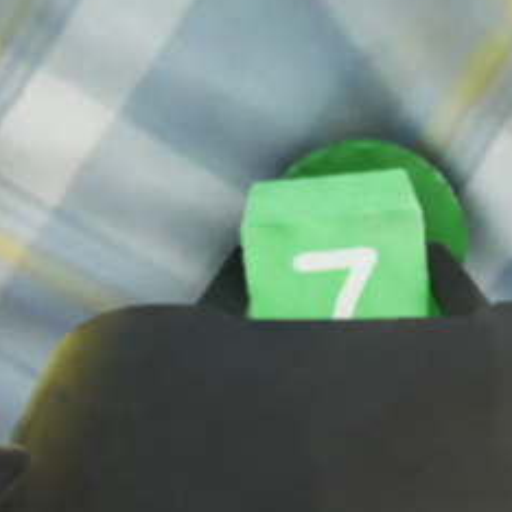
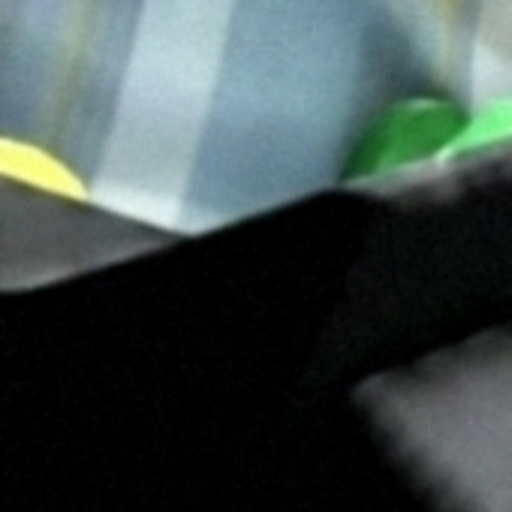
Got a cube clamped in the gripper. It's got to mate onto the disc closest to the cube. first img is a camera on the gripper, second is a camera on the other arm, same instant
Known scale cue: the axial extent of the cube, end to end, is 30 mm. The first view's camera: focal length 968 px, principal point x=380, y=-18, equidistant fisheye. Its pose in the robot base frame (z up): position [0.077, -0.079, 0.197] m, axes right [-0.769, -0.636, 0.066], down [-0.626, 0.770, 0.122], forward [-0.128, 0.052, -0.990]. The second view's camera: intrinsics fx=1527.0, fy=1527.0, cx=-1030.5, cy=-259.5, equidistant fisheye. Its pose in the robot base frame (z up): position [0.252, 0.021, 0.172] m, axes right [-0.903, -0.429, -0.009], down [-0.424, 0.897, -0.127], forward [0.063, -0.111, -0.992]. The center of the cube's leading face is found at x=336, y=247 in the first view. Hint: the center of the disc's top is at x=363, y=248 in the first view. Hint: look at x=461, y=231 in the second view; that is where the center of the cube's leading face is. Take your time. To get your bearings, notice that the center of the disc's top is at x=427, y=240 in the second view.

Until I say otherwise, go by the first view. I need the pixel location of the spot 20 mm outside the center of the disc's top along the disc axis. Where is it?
x=368, y=288
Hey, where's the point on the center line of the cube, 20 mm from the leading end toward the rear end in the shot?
x=338, y=282
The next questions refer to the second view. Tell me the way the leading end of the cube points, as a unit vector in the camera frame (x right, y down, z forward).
[0.03, 0.20, 0.98]
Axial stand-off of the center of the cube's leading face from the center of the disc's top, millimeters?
12.4 mm
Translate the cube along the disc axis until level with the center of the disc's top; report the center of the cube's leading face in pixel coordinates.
x=406, y=223
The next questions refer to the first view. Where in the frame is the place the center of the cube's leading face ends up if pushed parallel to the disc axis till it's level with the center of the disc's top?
x=334, y=225
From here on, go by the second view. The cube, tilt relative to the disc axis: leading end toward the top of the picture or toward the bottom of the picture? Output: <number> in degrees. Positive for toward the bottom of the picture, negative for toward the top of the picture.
4
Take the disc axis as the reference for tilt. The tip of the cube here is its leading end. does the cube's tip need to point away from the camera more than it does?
no
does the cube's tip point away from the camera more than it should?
yes
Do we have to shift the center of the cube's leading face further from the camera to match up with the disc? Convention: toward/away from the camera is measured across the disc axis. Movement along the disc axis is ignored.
yes
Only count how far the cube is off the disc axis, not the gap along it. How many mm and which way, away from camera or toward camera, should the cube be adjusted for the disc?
7.8 mm away from the camera.
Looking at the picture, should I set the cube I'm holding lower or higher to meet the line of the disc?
lower
